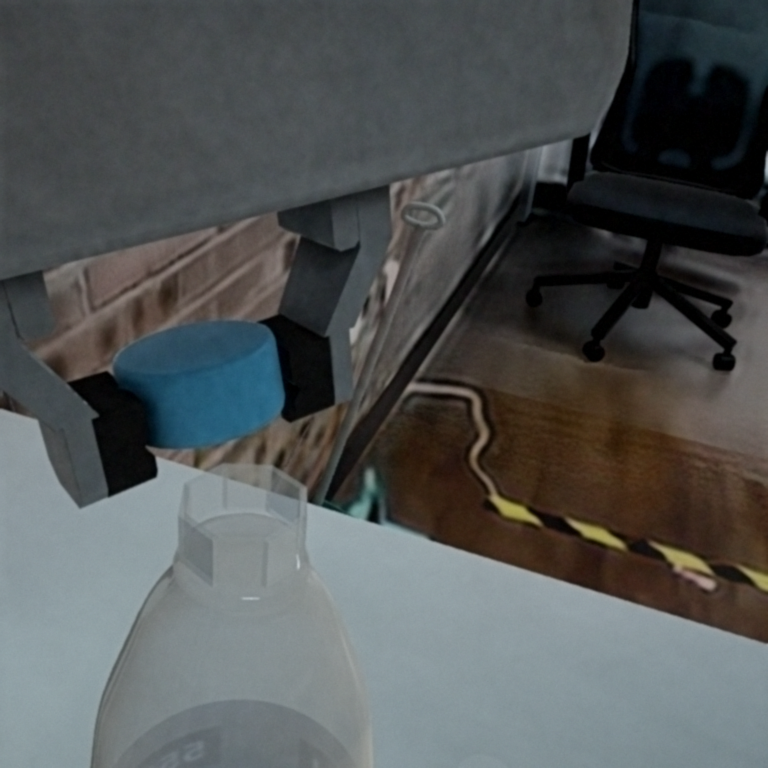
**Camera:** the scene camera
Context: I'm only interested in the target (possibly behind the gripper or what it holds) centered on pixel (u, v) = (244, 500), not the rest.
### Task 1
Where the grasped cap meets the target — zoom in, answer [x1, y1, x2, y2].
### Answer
[0, 280, 370, 650]
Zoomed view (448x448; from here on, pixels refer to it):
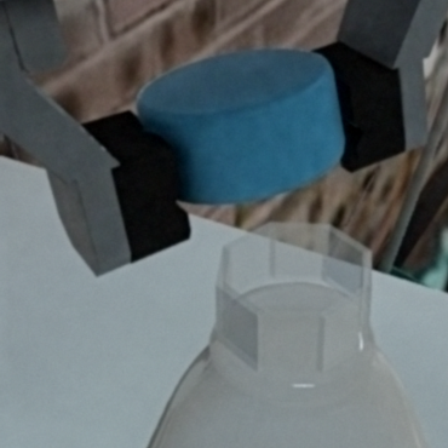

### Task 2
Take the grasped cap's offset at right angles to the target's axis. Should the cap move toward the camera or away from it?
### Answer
toward

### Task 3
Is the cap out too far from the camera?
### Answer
Yes

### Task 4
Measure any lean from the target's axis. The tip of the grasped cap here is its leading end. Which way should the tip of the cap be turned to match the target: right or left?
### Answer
Left

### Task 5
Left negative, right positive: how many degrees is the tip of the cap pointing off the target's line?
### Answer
12°

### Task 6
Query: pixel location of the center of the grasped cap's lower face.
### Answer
(252, 163)

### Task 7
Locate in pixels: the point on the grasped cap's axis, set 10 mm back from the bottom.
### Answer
(240, 107)

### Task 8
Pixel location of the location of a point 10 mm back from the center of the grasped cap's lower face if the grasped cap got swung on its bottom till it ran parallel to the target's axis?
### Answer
(252, 110)

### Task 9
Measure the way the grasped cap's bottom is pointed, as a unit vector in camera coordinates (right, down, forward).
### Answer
[0.11, 0.92, 0.39]

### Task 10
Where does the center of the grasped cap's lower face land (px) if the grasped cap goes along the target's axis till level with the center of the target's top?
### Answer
(251, 215)

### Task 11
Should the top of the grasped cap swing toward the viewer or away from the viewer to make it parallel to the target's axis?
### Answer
toward

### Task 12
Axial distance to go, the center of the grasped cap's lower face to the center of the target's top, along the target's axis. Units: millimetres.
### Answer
10.4 mm

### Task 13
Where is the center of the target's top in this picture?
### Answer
(295, 266)
